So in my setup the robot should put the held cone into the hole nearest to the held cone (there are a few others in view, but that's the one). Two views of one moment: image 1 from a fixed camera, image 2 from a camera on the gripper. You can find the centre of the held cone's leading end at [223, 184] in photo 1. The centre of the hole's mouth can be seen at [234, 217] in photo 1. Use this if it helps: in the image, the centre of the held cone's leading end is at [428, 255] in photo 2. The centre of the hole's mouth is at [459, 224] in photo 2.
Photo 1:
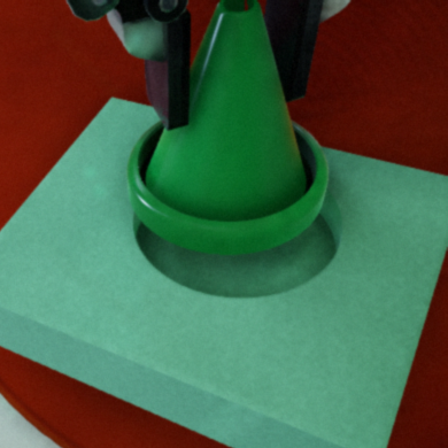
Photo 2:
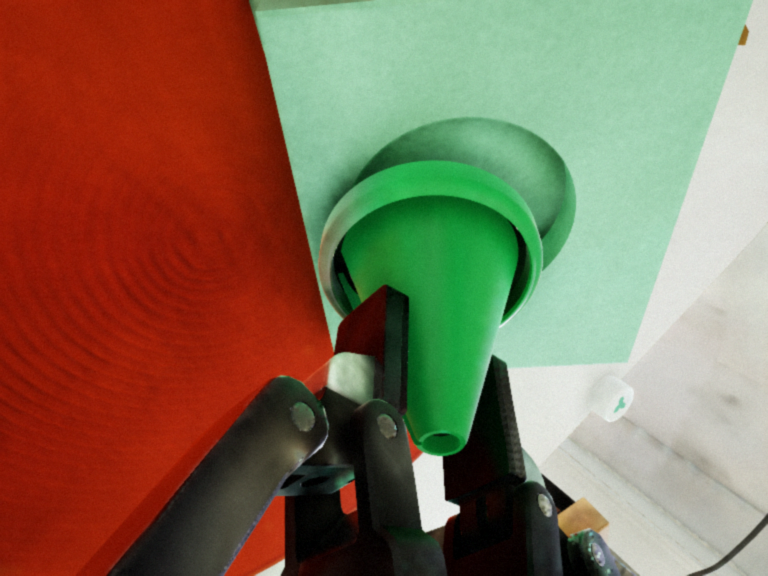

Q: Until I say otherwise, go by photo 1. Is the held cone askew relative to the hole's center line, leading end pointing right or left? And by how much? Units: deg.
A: Left, 1 degree
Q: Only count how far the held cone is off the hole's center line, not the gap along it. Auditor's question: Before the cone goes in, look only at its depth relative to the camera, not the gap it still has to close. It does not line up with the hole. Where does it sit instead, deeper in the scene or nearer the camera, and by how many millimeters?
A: Deeper in the scene, 12.5 mm
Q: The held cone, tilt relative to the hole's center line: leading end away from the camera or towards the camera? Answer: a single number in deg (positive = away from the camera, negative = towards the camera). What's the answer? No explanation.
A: 0
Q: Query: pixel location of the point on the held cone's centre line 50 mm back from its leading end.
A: [233, 63]
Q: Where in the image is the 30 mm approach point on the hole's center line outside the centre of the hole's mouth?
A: [240, 152]
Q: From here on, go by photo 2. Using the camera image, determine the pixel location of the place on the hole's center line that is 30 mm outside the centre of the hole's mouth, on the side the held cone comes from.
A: [469, 288]
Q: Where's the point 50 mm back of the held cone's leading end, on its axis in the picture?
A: [436, 378]
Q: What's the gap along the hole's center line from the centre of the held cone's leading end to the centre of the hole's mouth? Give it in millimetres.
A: 4.3 mm
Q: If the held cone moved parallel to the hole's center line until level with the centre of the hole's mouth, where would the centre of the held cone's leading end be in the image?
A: [427, 247]
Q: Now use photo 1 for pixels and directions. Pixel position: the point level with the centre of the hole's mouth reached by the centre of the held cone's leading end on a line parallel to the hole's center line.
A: [223, 193]
